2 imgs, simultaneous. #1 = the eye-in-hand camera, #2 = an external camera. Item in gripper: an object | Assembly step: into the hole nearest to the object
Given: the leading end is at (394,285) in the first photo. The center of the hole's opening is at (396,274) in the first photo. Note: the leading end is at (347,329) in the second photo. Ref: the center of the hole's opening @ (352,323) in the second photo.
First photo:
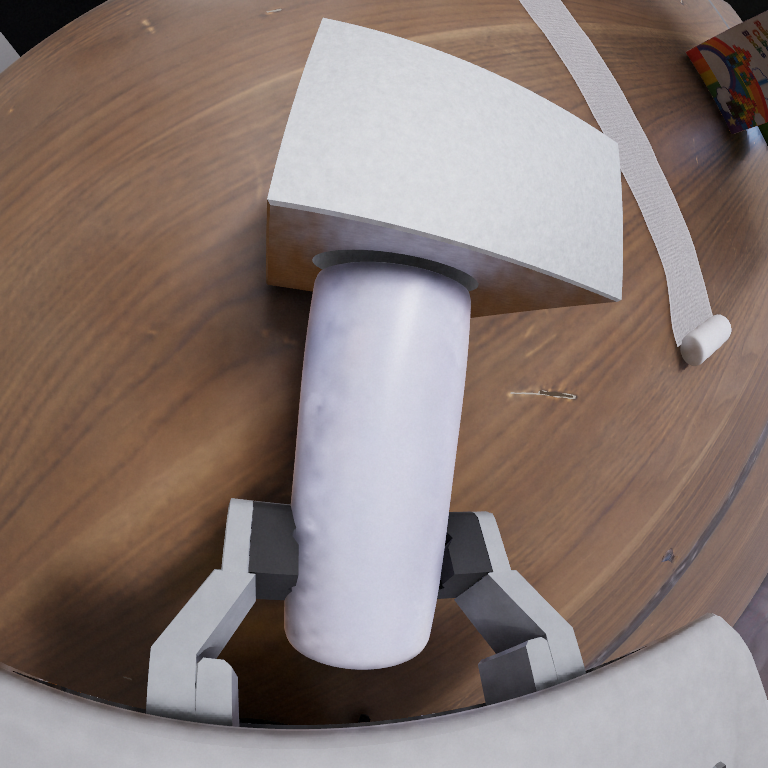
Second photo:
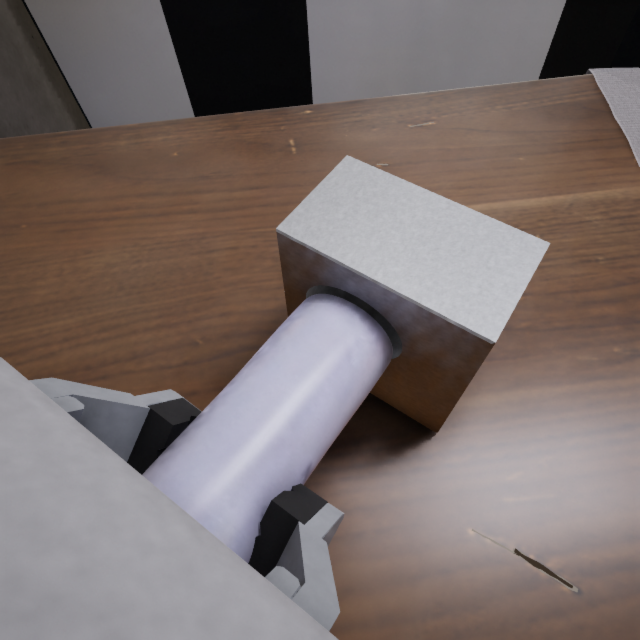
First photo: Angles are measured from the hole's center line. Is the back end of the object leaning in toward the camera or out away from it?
toward
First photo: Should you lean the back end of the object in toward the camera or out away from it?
away
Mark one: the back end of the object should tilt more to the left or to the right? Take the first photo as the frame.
left
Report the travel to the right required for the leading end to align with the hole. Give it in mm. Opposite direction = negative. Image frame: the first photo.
0.0
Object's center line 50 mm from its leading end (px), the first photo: (370,511)
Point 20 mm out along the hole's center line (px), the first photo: (383,362)
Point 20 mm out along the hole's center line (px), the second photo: (318,368)
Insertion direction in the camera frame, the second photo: [0.56, -0.71, 0.43]
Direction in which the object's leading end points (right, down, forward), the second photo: [0.56, -0.65, 0.52]
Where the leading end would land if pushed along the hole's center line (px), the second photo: (352,323)
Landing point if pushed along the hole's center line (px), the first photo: (396,274)
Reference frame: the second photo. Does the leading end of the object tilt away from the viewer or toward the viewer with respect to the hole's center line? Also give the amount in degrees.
Away, 6°
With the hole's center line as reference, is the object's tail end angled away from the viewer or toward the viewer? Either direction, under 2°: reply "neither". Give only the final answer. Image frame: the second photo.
Toward
